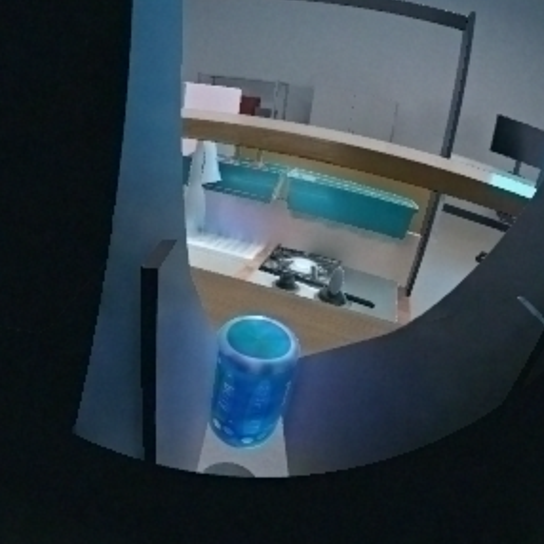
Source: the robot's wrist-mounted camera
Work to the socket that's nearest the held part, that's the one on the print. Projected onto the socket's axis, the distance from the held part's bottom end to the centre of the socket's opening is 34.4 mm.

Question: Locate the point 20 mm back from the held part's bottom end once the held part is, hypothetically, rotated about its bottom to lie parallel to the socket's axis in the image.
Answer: (251, 373)

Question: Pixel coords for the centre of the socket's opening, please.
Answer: (228, 487)

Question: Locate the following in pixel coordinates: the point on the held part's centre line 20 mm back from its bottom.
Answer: (251, 379)

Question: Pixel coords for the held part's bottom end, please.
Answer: (241, 423)

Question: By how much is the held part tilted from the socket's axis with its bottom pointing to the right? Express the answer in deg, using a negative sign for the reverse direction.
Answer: -1

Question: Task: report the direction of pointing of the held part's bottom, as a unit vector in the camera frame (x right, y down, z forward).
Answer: [-0.11, 0.80, 0.59]

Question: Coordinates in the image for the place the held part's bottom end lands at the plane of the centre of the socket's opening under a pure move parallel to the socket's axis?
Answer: (228, 486)

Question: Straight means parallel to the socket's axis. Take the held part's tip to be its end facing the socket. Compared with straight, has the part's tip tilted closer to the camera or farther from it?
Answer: Farther from the camera.

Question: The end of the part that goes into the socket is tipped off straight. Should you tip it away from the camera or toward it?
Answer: toward

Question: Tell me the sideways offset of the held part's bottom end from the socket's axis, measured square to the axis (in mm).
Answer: 0.4
